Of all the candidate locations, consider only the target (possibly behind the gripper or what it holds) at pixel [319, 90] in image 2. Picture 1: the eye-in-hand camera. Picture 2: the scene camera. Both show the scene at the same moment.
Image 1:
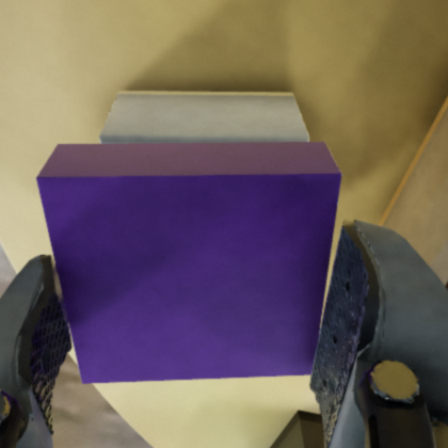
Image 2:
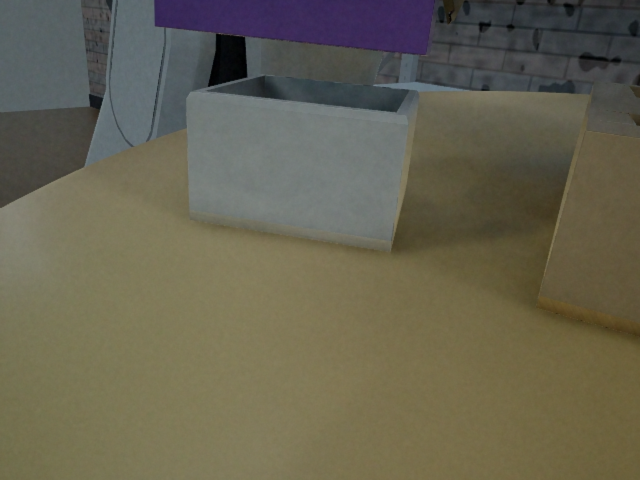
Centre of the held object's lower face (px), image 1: (197, 250)
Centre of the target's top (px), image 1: (206, 225)
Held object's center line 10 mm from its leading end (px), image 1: (196, 272)
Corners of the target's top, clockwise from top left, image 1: (98, 139), (310, 140), (291, 292), (121, 294)
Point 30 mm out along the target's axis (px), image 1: (205, 295)
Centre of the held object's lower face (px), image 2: (314, 44)
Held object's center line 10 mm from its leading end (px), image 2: (318, 6)
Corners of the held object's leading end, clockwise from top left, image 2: (153, 26), (426, 55), (429, 56), (246, 36)
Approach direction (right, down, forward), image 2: [-0.08, 0.92, 0.40]
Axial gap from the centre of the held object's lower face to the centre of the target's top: 12.9 mm
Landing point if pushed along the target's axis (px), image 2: (311, 89)
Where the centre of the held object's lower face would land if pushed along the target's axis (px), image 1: (198, 223)

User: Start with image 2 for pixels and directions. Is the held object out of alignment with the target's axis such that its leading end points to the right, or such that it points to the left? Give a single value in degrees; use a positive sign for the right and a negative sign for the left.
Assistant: -1

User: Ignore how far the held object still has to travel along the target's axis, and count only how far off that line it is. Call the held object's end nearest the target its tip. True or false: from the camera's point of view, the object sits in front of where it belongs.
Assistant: False

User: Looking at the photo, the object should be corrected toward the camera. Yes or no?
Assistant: Yes

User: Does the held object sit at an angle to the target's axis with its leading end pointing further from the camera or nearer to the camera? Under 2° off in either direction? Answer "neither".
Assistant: Nearer

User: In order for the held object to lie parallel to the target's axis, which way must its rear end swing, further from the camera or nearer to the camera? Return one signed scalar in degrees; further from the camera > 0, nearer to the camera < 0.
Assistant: -3

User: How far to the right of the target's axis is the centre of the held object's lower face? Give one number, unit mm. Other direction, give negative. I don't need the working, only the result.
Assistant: -2.2

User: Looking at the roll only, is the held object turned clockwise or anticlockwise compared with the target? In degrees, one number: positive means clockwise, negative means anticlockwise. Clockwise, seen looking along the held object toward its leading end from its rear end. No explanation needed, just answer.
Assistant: 0

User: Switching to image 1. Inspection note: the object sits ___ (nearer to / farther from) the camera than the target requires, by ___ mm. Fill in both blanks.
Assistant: Nearer to, 0.8 mm

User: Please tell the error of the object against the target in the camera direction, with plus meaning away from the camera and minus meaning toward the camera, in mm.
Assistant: -0.8 mm

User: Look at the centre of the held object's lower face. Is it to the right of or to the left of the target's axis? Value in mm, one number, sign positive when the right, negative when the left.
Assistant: -2.5

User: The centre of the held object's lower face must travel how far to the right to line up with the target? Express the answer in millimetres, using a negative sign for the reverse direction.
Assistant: 2.5
